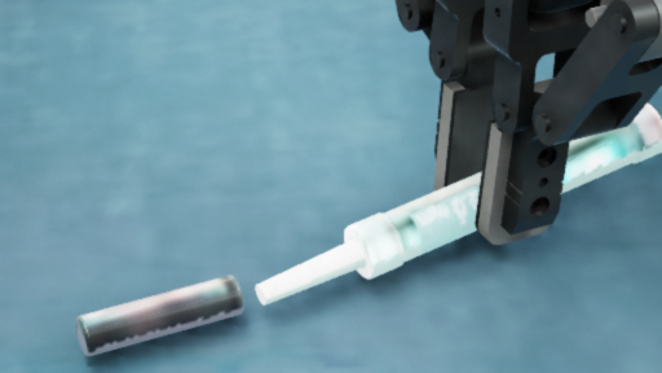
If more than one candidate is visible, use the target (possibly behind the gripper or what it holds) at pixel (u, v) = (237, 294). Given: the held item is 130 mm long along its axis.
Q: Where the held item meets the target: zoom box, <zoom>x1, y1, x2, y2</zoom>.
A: <zoom>210, 193, 390, 373</zoom>
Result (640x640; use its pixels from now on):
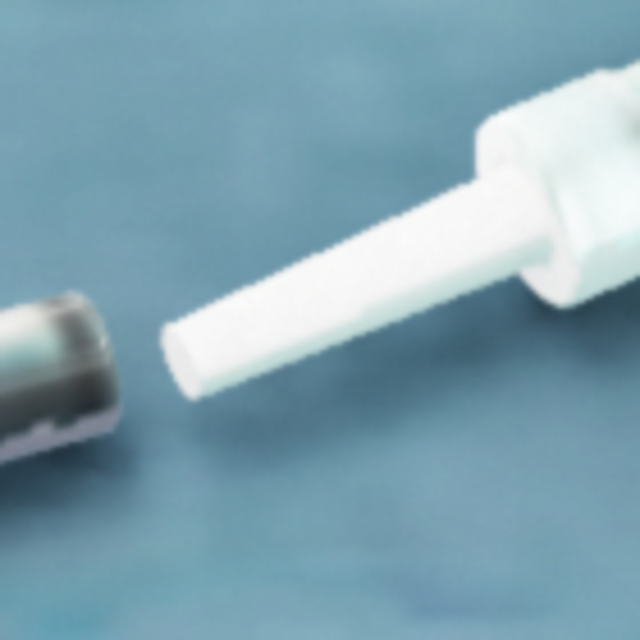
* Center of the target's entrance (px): (97, 360)
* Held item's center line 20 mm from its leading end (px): (406, 265)
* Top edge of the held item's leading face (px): (165, 325)
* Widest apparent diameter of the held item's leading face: 80 px
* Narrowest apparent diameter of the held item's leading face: 25 px
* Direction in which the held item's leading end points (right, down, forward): [-0.86, 0.36, -0.36]
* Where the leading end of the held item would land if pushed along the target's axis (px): (114, 381)
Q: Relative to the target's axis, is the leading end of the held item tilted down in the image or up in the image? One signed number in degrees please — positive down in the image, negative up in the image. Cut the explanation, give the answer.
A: 7
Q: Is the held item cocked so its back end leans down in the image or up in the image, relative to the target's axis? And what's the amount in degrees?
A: Up, 7°
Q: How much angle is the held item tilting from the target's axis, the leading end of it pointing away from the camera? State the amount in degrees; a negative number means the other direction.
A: -2
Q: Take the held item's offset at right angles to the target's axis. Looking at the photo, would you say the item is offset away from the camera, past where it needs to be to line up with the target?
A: No
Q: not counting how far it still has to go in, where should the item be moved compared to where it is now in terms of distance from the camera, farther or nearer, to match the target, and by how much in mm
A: farther, 2.8 mm
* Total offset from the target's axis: 3.4 mm
